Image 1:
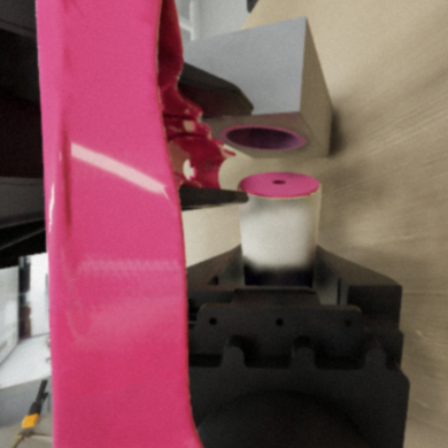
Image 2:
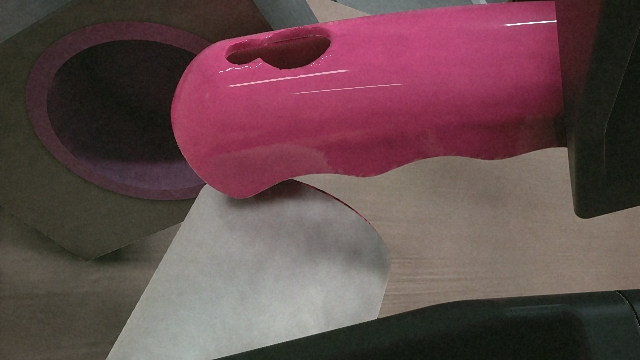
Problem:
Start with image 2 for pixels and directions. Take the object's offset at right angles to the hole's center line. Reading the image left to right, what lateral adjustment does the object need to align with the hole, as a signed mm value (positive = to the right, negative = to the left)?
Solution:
-32.9 mm
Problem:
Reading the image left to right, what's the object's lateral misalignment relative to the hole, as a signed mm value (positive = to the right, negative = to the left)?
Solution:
+32.9 mm
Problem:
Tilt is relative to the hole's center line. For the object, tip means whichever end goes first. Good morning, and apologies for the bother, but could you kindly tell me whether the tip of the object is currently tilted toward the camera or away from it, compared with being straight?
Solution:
Toward
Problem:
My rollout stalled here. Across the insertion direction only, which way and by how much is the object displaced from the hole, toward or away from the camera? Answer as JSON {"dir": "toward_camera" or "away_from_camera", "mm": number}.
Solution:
{"dir": "away_from_camera", "mm": 1.7}
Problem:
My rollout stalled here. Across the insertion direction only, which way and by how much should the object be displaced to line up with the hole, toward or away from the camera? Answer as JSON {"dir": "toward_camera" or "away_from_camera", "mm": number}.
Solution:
{"dir": "toward_camera", "mm": 1.7}
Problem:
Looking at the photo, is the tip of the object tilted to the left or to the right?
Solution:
To the right.
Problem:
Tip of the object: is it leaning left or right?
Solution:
Right.
